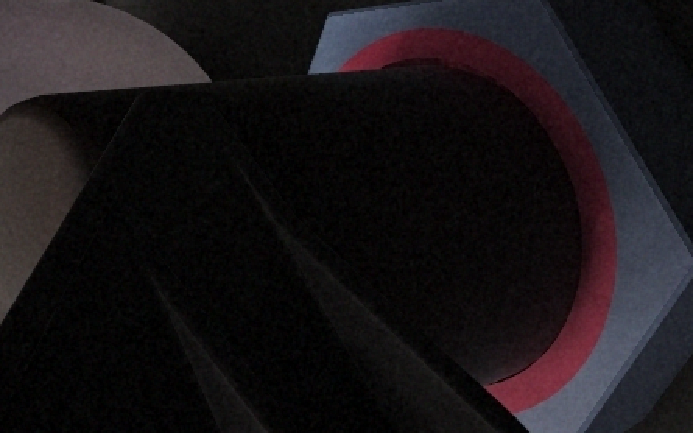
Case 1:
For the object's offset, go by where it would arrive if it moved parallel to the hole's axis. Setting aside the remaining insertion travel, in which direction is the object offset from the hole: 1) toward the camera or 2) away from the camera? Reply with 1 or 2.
1

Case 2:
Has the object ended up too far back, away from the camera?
No

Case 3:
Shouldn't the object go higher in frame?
Yes
